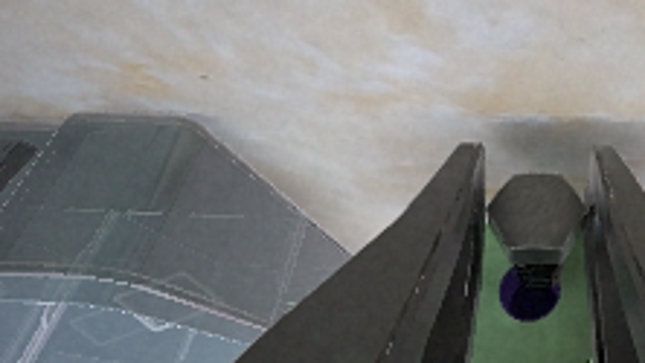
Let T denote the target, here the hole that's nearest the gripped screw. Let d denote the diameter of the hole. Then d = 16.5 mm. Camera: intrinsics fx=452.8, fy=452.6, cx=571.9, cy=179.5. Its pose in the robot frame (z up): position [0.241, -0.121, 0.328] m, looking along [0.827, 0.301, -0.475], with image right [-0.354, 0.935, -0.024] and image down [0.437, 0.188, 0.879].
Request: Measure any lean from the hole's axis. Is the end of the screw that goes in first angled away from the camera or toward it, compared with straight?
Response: toward
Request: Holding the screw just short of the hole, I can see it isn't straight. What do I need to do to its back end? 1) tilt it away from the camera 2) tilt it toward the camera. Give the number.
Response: 2
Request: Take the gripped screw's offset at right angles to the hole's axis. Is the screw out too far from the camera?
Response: Yes
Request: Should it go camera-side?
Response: Yes.
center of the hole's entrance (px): (529, 290)
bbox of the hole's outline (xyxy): [501, 263, 557, 318]
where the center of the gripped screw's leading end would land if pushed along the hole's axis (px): (541, 271)
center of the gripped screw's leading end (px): (540, 270)
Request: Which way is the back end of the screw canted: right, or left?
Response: It's canted right.
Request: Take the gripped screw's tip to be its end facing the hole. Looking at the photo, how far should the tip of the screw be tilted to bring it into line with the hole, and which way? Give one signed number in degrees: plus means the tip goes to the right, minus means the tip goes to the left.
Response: 3°
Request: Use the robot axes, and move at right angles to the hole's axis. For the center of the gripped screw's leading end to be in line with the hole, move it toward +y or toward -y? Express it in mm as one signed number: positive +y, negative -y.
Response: -3
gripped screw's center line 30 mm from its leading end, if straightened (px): (534, 232)
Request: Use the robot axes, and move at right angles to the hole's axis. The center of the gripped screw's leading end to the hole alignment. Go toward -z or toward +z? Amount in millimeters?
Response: +z, 6 mm
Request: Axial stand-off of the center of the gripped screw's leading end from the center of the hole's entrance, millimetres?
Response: Unclear from this far: roughly 0 to 8 mm. A closer look would settle it.
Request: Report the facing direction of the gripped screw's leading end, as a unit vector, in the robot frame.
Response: [0.94, 0.32, 0.15]
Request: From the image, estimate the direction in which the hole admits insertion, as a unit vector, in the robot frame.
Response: [0.94, 0.34, 0.00]
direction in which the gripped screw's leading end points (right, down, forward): [-0.04, 0.60, 0.80]
